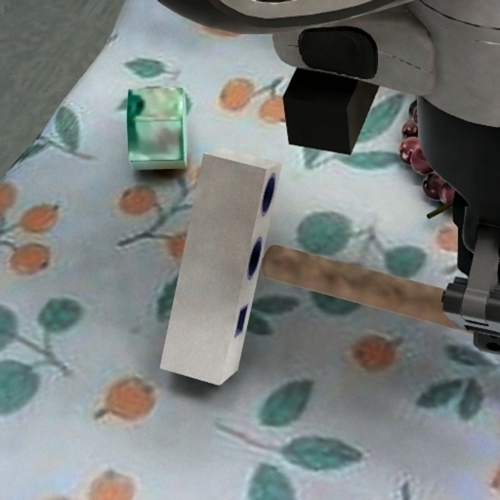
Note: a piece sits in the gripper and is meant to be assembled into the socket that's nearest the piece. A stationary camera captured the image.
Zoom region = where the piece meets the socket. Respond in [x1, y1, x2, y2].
[220, 150, 410, 340]
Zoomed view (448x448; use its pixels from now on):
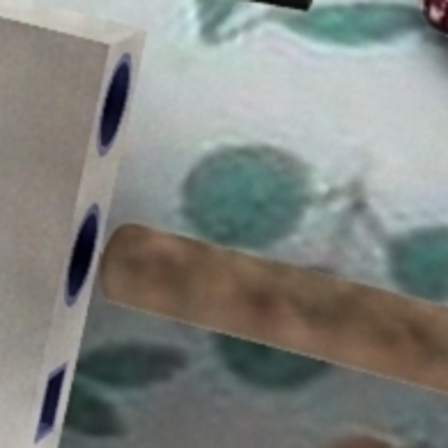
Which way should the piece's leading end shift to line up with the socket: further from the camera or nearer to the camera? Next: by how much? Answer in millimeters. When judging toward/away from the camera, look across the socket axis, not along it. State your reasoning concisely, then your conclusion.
Leading end at (103, 257), socket at (82, 255)
Gap along the axis ≈ 4.9 mm
Pushed straight in, it lands at (80, 251)
Its miss has a component of 2.4 px nearer to the camera
Scale that way ≈ 1.05 px/mm
Offset = 2.4 / 1.05 = 2.3 mm
Answer: further, 2.3 mm
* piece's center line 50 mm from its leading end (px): (334, 319)
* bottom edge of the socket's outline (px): (71, 297)
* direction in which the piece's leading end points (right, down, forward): [-0.94, -0.25, 0.22]
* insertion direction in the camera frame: [-0.94, -0.25, 0.22]
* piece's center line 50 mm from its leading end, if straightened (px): (334, 319)
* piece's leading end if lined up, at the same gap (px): (104, 261)
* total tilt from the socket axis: 0°
